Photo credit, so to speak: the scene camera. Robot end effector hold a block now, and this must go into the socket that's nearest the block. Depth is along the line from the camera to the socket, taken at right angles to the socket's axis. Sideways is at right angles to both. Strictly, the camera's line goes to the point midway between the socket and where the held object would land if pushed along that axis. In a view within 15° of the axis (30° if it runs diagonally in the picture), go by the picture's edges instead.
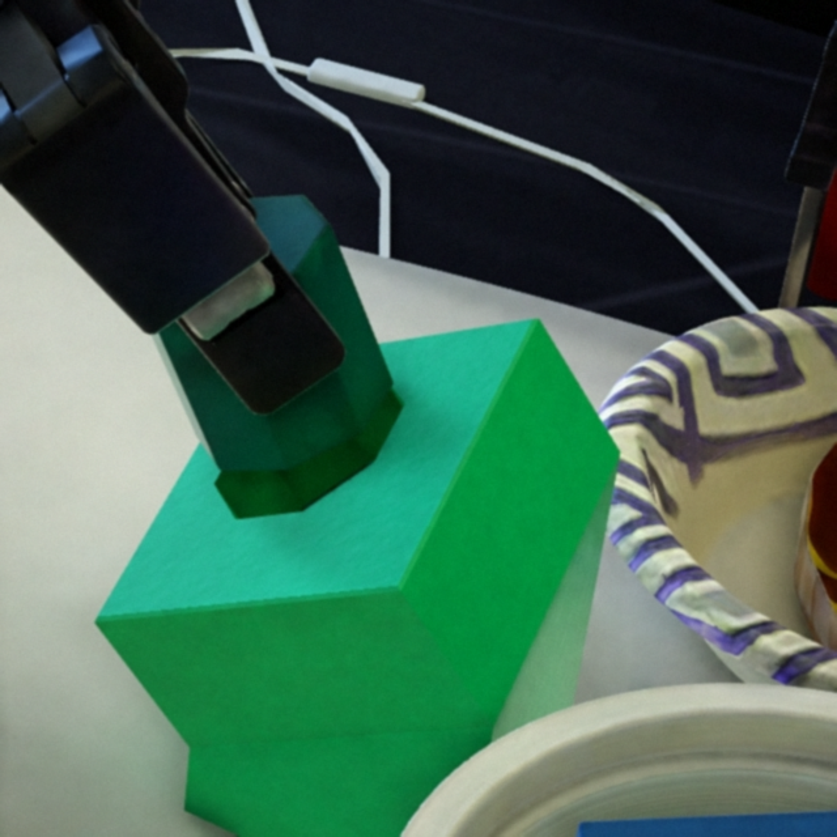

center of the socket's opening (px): (308, 444)
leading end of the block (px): (295, 411)
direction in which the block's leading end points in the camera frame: [0.31, 0.79, 0.52]
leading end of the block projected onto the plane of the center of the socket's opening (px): (309, 433)
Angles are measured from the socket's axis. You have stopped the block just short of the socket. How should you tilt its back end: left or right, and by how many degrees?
Left, 9.7°
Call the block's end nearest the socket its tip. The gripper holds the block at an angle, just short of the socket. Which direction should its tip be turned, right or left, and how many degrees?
Right, 9.7 degrees
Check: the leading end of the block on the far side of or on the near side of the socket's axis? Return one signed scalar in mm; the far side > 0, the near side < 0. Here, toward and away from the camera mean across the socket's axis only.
3.4
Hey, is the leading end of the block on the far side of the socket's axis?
yes
